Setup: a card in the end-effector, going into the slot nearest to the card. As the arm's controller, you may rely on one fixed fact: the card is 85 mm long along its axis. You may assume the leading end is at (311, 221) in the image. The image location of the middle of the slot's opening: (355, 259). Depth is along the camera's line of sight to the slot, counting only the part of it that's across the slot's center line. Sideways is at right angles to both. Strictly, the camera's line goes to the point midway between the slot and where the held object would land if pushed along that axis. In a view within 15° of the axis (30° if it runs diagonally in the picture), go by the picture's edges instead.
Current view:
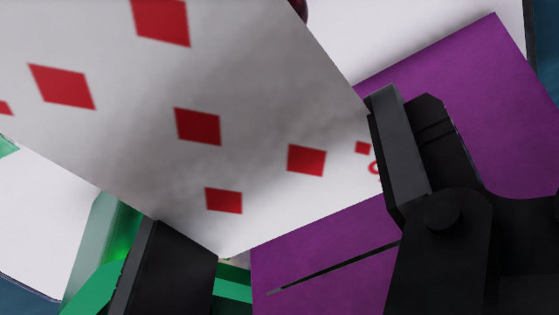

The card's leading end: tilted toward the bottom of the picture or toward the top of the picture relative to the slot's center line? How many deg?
0.5° up

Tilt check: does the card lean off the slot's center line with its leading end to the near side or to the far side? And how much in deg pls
0.9° to the far side

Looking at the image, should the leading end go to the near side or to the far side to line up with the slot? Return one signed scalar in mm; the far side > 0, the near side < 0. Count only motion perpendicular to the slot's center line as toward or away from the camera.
10.8

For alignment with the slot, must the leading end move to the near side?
No

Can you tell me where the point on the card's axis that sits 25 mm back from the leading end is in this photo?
(253, 173)

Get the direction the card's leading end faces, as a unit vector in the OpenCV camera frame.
[0.55, 0.50, 0.67]

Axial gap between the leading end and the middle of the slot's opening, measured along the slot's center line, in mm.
39.9 mm

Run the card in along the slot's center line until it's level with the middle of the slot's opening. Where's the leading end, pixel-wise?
(378, 278)

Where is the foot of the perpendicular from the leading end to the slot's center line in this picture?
(287, 202)
